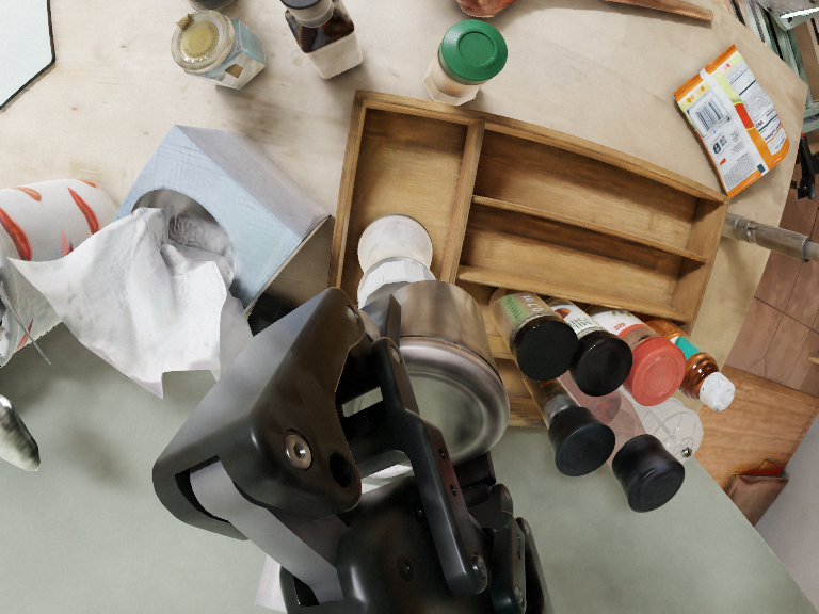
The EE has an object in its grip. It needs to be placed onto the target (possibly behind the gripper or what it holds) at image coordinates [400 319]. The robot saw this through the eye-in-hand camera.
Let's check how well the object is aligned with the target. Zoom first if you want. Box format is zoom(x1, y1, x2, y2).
zoom(310, 210, 560, 460)
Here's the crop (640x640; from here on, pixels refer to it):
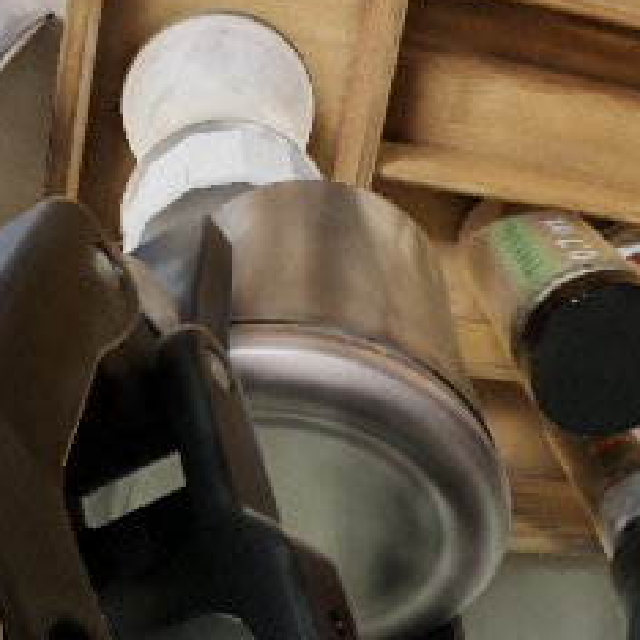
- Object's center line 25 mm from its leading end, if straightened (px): (329,349)
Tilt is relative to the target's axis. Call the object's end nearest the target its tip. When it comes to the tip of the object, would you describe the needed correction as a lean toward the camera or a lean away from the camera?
Away
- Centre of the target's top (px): (230,280)
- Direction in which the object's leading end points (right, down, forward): [0.12, -0.53, 0.84]
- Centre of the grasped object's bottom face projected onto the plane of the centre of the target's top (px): (308,270)
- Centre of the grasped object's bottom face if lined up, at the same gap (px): (232,303)
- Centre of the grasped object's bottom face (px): (314,292)
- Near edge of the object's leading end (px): (290,177)
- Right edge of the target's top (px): (339,261)
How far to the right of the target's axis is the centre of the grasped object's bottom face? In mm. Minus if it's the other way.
15
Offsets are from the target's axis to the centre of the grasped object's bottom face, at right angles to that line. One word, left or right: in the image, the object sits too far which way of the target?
right
